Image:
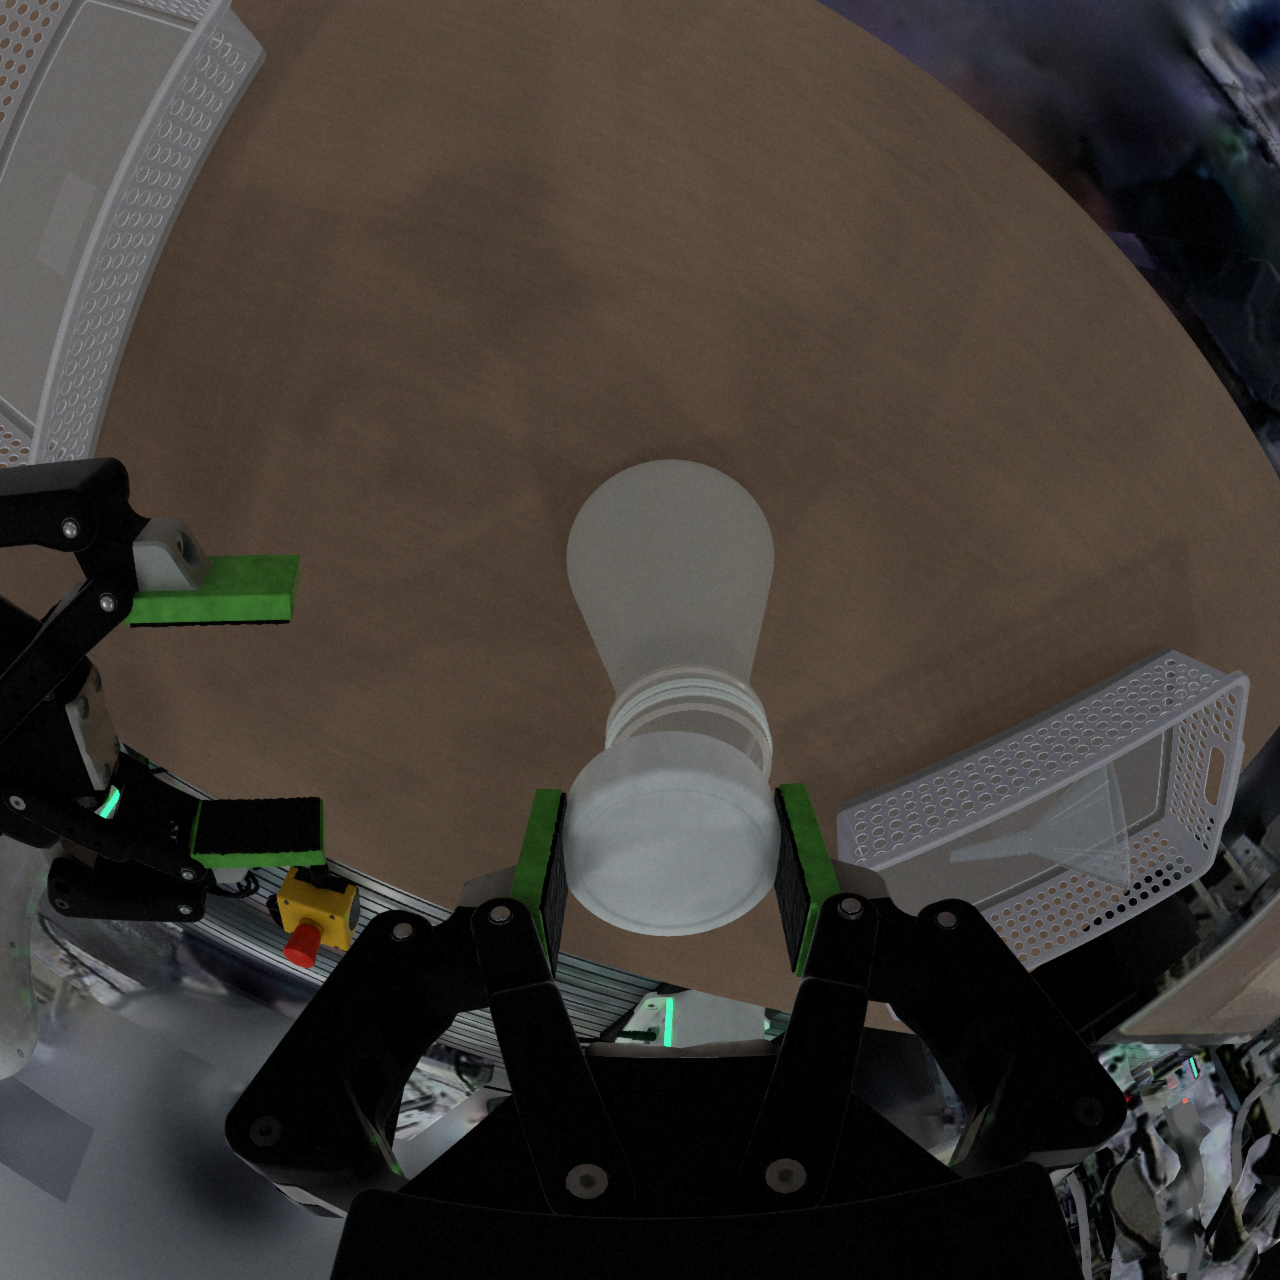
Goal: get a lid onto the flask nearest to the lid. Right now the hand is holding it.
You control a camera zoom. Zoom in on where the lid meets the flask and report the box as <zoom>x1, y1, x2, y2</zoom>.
<zoom>480, 610, 880, 1010</zoom>
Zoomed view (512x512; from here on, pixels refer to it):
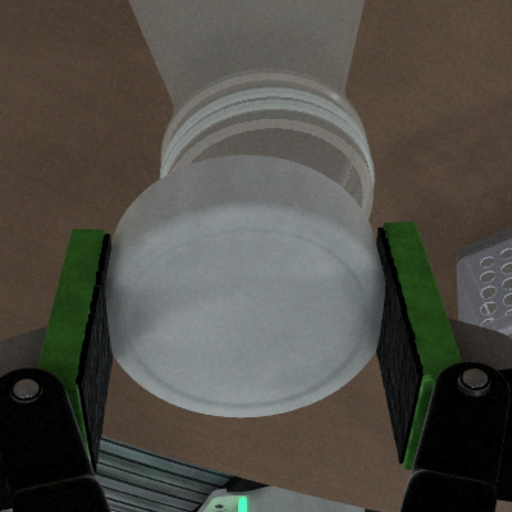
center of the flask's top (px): (270, 206)
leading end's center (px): (243, 266)
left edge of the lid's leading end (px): (111, 272)
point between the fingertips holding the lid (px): (243, 265)
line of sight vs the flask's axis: 41°
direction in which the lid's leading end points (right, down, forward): [0.01, -0.38, 0.92]
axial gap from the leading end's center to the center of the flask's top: 14.5 mm
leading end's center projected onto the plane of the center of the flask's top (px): (241, 219)

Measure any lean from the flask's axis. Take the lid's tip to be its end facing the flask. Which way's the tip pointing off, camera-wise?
Away from the camera.

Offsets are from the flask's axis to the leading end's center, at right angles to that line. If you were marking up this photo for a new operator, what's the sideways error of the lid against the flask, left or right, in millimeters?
Left, 6.4 mm

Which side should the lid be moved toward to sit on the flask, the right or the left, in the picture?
right

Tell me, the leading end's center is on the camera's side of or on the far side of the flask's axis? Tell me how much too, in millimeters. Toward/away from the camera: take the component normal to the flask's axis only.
far side, 3.2 mm

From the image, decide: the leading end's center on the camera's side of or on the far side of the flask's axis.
far side
